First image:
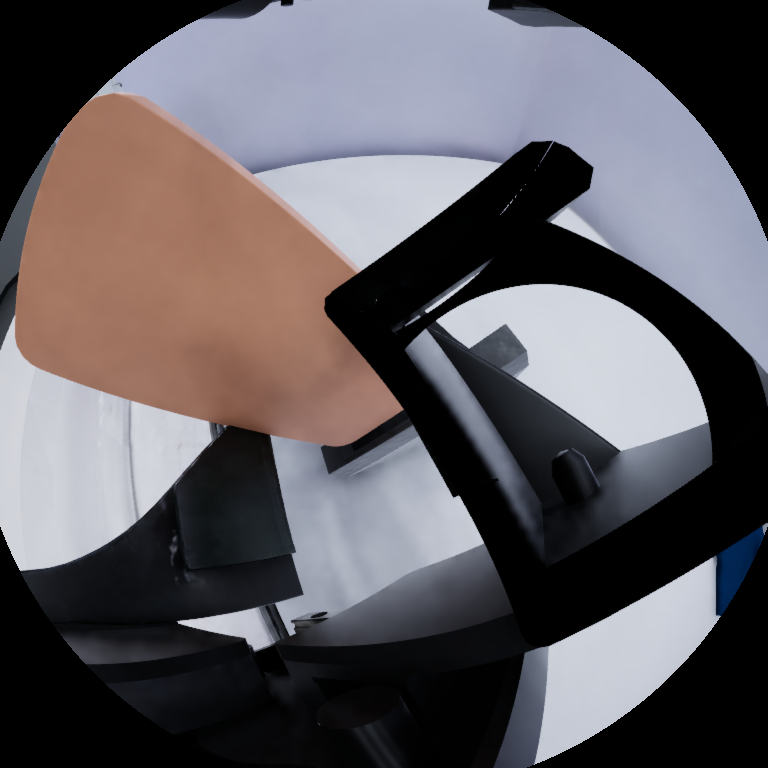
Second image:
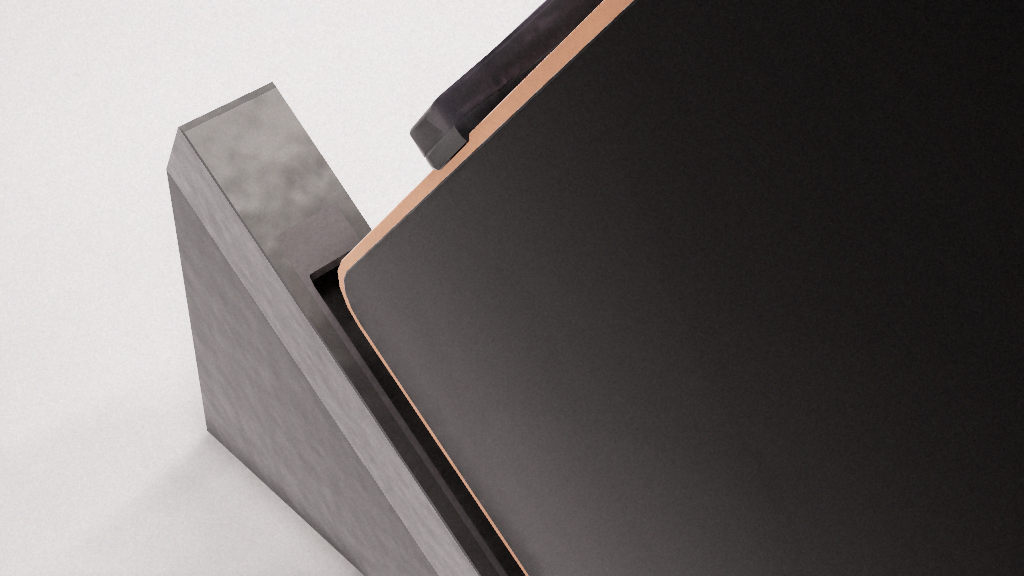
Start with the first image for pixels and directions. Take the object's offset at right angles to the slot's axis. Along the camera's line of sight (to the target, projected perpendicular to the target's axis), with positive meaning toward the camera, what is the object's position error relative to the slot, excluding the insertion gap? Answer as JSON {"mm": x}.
{"mm": -2}
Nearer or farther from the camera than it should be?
farther
